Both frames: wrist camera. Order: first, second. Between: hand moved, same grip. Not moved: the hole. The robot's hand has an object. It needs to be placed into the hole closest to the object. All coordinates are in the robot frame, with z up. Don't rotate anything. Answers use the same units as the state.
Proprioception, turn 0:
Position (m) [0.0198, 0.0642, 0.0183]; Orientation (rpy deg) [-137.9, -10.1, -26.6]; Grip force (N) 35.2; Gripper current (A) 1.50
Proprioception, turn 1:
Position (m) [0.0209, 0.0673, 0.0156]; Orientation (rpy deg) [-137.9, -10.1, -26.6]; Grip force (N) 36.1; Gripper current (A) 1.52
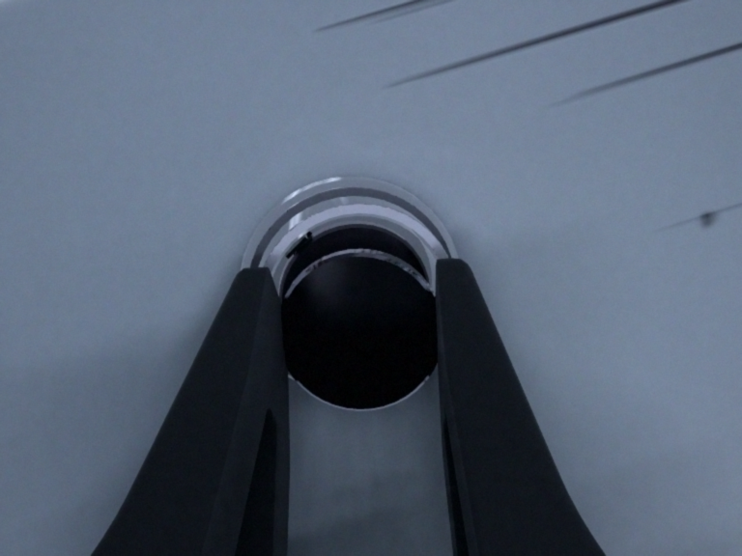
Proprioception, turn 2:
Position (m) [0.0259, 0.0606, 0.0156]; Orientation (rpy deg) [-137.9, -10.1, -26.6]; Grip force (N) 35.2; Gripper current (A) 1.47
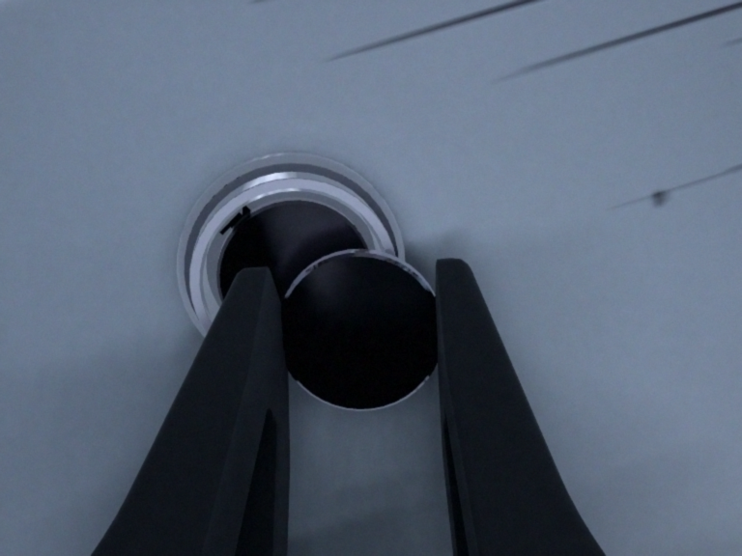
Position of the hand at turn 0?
[0.0198, 0.0642, 0.0183]
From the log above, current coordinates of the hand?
[0.0259, 0.0606, 0.0156]
